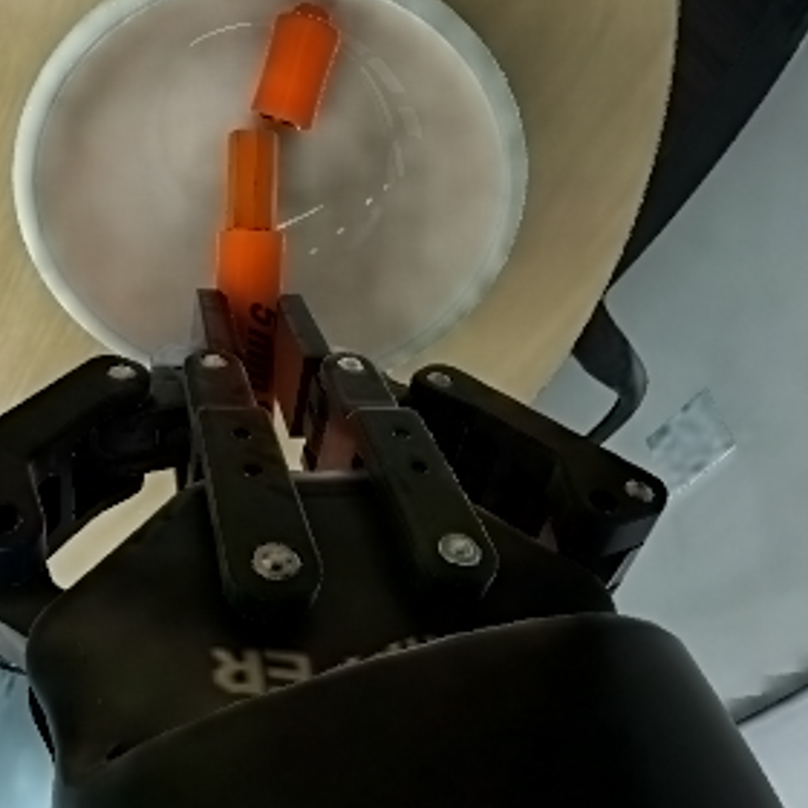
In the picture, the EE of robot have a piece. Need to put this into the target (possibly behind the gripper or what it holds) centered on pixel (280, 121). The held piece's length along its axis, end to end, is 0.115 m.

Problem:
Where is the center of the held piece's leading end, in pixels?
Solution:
(253, 134)
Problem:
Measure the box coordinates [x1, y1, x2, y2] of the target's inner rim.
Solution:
[254, 112, 306, 129]
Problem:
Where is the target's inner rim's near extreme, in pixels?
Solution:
(281, 119)
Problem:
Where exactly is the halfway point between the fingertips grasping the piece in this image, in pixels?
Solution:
(244, 325)
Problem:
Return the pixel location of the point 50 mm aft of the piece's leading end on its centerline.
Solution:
(246, 319)
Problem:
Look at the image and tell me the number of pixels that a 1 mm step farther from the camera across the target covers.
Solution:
0.3
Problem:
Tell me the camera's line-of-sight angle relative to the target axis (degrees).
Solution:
86°
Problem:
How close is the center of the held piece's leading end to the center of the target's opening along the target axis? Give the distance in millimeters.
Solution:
5.6 mm
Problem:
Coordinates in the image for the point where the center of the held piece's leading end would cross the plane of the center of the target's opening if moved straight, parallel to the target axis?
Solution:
(259, 115)
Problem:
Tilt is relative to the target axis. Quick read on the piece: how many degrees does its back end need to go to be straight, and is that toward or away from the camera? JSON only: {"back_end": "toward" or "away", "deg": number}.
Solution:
{"back_end": "away", "deg": 13}
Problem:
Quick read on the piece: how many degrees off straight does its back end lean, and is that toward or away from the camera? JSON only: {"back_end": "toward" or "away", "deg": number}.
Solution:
{"back_end": "toward", "deg": 13}
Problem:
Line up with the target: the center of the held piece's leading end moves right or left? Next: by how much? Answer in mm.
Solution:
right, 5.8 mm
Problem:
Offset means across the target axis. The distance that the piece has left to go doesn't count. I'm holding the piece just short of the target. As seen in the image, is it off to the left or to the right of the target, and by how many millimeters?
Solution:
To the left, 5.8 mm
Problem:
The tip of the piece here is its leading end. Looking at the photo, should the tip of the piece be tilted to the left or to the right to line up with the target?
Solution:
To the right.
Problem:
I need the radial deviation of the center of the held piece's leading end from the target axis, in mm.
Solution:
6.1 mm
